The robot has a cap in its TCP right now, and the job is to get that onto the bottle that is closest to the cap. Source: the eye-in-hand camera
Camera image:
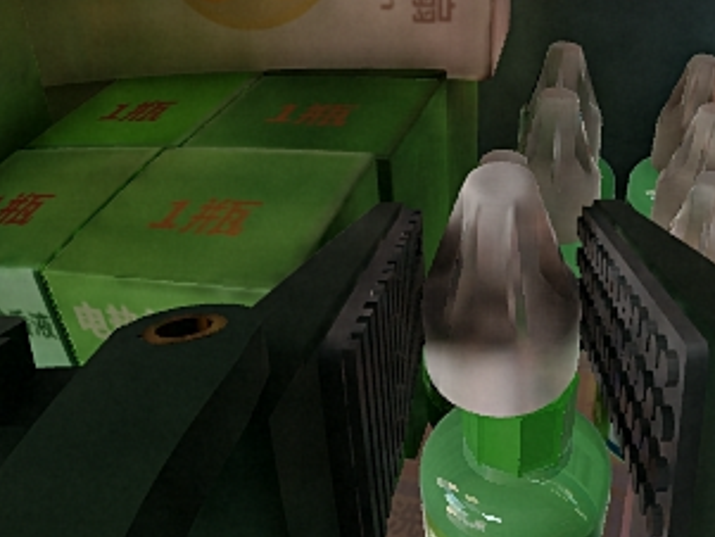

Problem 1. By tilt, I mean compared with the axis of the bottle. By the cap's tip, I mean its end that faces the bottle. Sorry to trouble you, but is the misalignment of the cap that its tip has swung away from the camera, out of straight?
Yes
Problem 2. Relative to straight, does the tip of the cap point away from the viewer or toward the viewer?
away
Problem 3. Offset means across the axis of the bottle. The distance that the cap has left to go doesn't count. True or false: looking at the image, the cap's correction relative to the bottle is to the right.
True
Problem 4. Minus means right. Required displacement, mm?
-3.5 mm
